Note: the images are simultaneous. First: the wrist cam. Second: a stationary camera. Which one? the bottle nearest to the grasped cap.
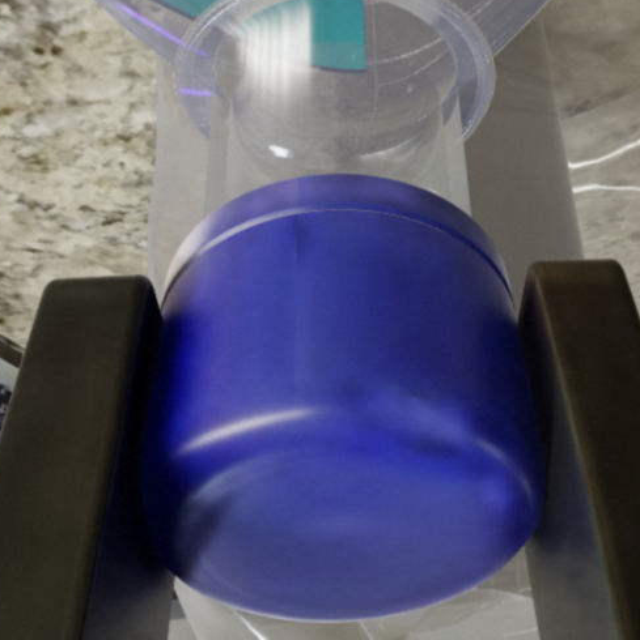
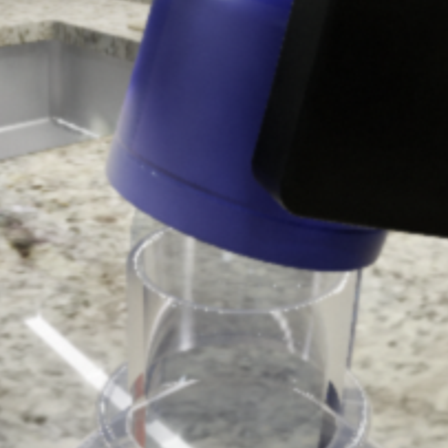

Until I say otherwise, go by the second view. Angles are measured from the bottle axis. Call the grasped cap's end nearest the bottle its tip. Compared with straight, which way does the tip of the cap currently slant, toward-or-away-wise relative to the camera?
Toward the camera
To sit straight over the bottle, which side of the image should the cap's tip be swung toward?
Right
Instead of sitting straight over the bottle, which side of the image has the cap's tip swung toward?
Left
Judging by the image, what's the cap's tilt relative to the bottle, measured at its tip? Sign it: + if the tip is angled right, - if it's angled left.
-16°
